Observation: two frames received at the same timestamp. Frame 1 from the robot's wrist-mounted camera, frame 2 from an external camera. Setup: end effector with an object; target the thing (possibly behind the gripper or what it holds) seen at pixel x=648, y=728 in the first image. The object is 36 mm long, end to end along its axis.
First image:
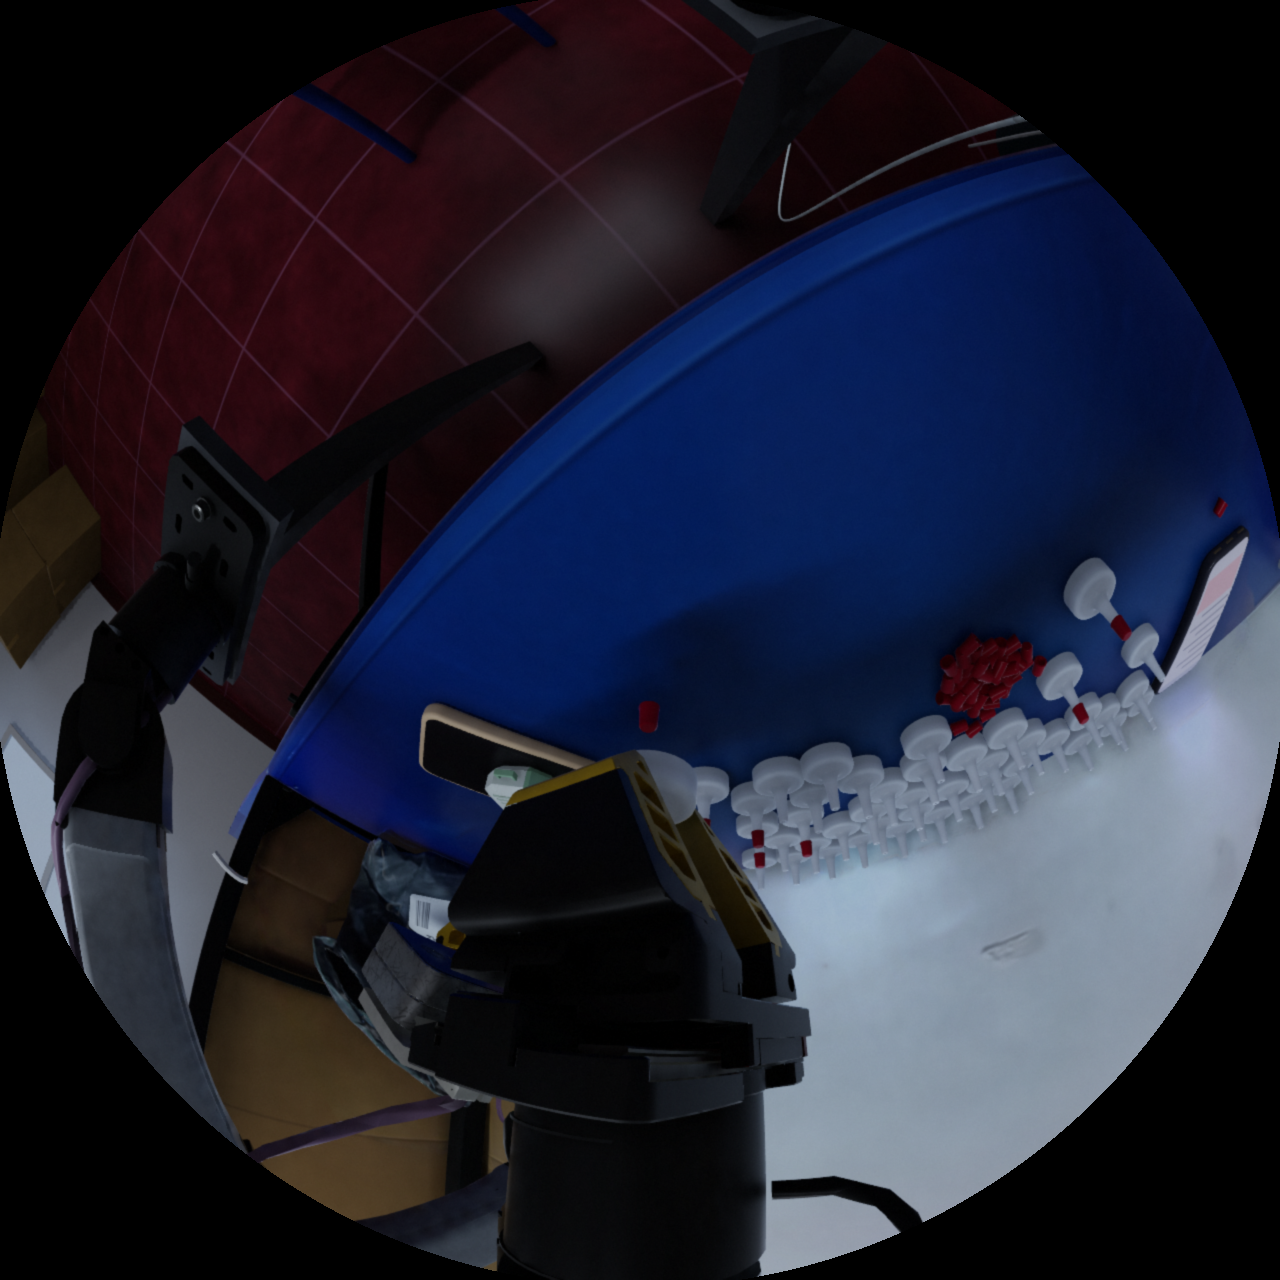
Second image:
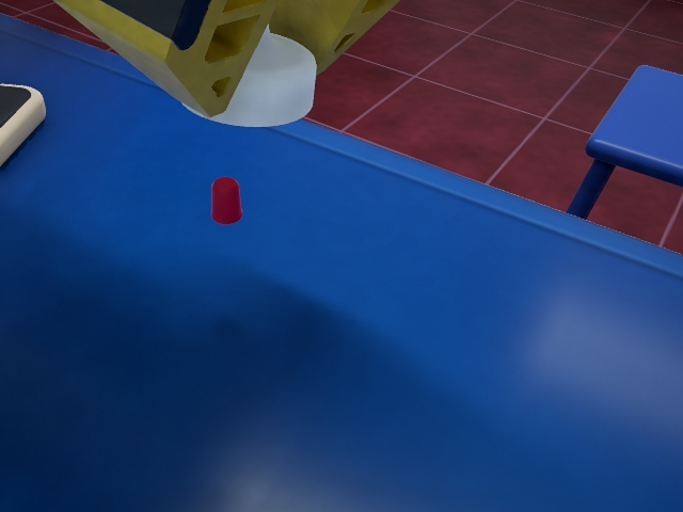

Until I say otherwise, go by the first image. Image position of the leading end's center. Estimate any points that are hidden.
(650, 778)
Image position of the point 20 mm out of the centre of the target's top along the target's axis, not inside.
(645, 773)
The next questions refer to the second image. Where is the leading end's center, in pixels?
(246, 97)
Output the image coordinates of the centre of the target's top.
(224, 182)
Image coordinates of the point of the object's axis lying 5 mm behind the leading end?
(247, 77)
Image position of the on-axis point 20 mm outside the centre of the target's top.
(220, 115)
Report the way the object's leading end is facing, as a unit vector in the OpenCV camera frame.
[-0.13, 0.81, 0.58]
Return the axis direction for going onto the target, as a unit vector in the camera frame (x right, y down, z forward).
[-0.06, 0.76, 0.64]
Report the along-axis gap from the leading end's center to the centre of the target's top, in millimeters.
25 mm
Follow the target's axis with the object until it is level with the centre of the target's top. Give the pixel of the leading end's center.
(248, 183)
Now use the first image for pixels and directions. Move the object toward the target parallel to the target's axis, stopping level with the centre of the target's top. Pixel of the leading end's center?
(653, 719)
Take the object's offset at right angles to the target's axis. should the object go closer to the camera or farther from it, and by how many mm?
farther from the camera, 6 mm
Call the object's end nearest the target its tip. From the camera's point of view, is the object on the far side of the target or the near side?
The near side
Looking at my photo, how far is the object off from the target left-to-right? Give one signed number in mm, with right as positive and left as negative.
+2 mm
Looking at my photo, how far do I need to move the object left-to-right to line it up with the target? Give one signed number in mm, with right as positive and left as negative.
-2 mm
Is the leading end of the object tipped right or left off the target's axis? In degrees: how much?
right, 3°
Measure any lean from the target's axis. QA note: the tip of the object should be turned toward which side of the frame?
Left
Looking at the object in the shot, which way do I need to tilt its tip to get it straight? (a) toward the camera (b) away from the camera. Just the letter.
a
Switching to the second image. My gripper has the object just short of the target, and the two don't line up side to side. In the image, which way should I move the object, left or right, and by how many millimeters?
Left, 6 mm
